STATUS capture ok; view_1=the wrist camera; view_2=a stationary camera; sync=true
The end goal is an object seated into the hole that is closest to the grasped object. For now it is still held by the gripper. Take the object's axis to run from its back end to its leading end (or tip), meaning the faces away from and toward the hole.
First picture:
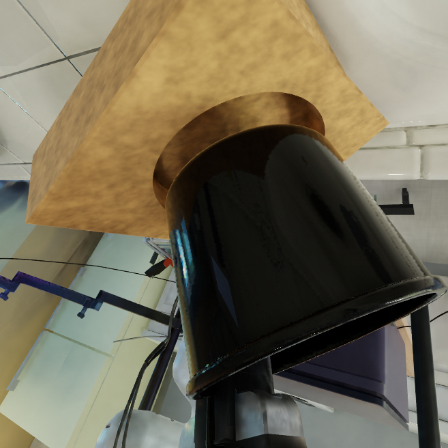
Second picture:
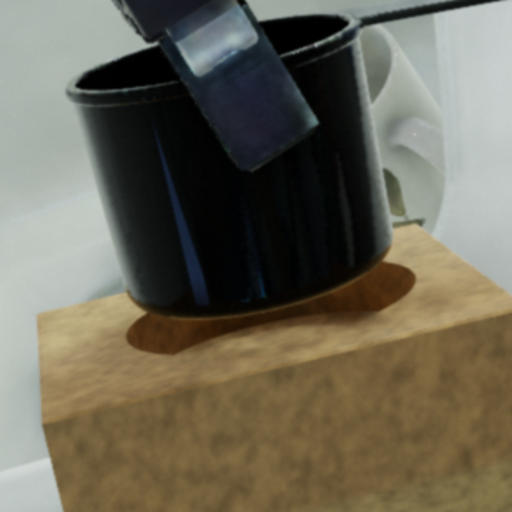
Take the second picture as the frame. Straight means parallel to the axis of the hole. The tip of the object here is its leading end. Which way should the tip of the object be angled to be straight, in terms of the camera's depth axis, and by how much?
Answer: Toward the camera, 3°
